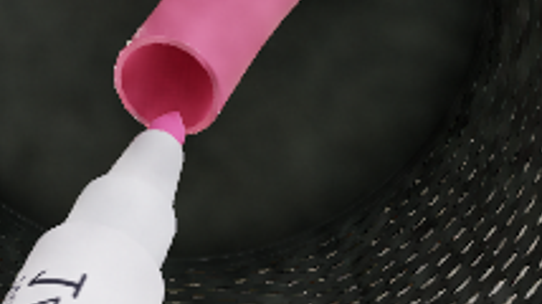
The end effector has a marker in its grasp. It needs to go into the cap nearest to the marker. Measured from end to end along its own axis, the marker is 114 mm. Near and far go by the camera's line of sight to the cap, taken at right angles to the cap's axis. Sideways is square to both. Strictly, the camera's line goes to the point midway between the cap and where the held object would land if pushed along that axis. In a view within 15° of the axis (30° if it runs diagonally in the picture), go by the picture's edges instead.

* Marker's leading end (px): x=175, y=114
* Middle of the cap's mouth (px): x=166, y=87
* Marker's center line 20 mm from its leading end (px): x=112, y=245
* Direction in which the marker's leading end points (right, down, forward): [0.29, -0.52, 0.81]
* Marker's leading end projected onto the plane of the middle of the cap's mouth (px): x=186, y=98

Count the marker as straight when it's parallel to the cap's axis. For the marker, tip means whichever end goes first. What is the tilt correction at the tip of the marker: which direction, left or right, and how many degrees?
Right, 4.8°

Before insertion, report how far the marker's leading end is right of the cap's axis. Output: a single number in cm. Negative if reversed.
+0.21

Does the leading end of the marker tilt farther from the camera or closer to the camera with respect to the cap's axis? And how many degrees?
Farther, 2.8°

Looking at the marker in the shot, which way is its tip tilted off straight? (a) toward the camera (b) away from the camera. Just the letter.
b
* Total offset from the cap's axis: 0.21 cm
